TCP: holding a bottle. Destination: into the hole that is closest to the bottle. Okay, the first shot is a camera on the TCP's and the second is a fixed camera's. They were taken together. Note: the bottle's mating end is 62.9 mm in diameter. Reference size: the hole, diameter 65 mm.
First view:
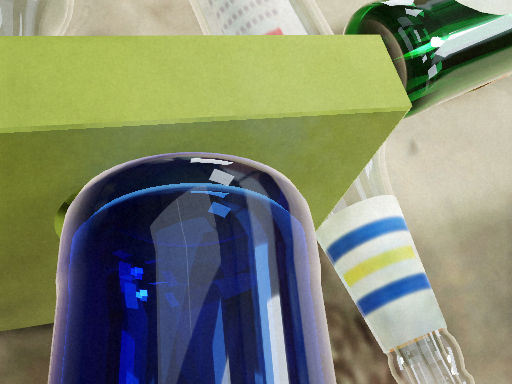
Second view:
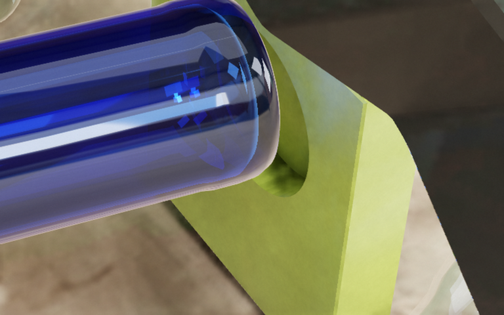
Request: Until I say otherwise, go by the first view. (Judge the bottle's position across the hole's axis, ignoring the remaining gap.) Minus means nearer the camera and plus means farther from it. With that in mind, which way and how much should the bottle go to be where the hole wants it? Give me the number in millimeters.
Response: +15 mm

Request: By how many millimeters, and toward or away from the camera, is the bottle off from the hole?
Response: 15 mm toward the camera.

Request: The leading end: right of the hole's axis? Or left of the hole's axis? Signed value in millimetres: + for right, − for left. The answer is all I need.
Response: 5

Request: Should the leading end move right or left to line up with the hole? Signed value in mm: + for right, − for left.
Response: -5

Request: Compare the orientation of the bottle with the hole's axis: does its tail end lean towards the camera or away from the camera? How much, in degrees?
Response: 1.8° towards
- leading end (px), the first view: (190, 206)
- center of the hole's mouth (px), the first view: (172, 215)
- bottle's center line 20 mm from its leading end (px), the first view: (192, 278)
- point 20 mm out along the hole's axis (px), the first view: (184, 280)
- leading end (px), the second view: (247, 80)
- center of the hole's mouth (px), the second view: (254, 106)
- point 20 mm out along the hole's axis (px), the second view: (204, 126)
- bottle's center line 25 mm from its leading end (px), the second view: (177, 98)
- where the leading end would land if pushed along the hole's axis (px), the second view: (261, 75)
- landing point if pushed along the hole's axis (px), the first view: (187, 188)

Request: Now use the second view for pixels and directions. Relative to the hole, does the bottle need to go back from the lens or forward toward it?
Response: Back from the lens, 14 mm.

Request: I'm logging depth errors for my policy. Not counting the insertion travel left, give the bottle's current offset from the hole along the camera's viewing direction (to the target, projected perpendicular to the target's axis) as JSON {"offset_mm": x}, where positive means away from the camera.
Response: {"offset_mm": -14}

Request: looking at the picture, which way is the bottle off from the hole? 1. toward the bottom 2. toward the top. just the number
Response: 2

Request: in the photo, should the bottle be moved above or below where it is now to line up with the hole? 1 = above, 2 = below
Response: 2

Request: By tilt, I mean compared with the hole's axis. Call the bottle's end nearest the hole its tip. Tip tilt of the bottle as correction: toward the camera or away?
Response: As correction, the tip should be tilted 5.6° away from the camera.

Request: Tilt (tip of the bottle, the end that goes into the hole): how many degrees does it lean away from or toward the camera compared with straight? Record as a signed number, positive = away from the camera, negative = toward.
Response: -5.6°
